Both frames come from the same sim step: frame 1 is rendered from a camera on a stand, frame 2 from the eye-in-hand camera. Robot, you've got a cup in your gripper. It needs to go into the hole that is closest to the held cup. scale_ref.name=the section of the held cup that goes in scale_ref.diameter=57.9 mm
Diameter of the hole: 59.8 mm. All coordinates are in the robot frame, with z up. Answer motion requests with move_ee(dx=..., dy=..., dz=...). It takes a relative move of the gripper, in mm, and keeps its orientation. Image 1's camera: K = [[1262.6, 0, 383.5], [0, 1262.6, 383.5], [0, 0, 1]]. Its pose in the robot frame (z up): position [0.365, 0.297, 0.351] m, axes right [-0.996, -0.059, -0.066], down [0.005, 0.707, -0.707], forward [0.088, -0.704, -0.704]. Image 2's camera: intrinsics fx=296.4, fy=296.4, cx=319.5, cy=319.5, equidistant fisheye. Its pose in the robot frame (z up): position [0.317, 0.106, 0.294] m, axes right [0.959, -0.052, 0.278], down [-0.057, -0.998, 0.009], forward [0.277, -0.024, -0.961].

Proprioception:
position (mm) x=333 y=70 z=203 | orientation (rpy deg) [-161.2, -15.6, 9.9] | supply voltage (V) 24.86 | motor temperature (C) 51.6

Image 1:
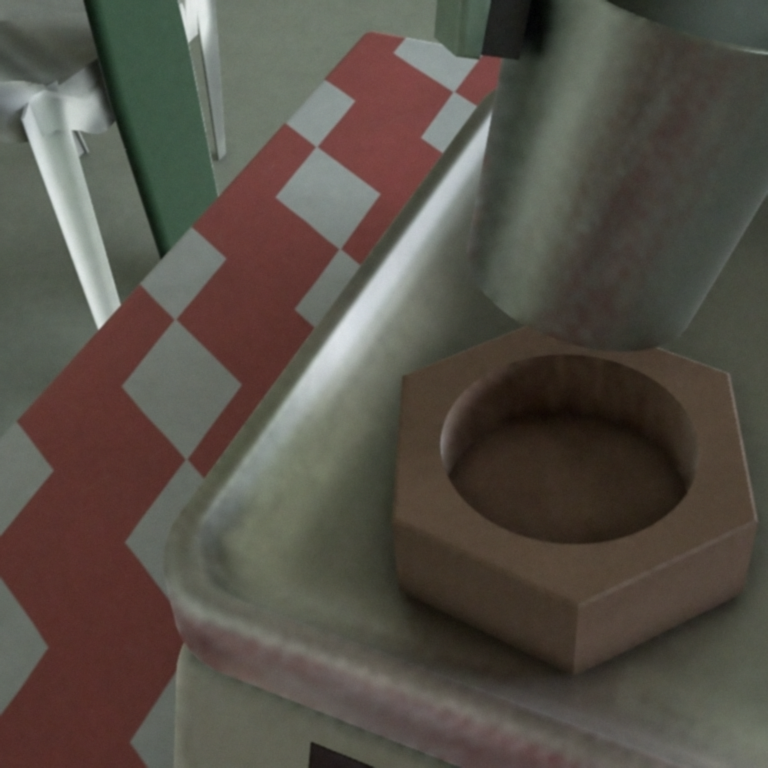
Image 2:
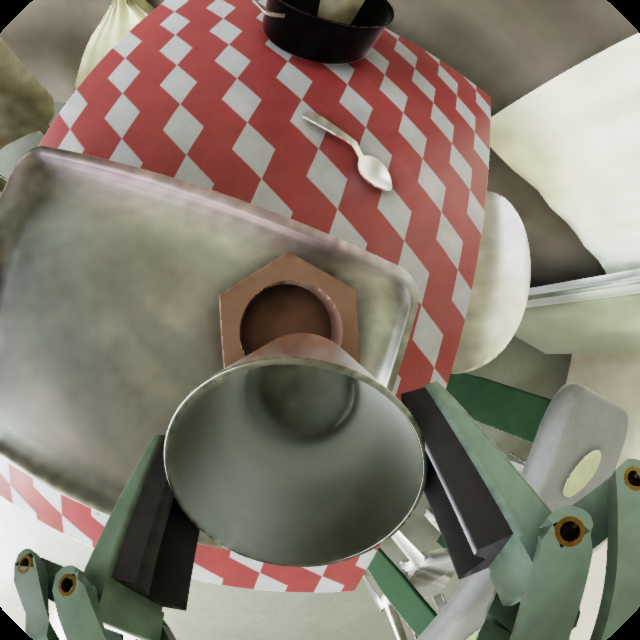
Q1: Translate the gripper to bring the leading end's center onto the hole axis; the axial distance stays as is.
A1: move_ee(dx=3, dy=25, dz=0)

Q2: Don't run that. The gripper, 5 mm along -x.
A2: move_ee(dx=-5, dy=0, dz=0)
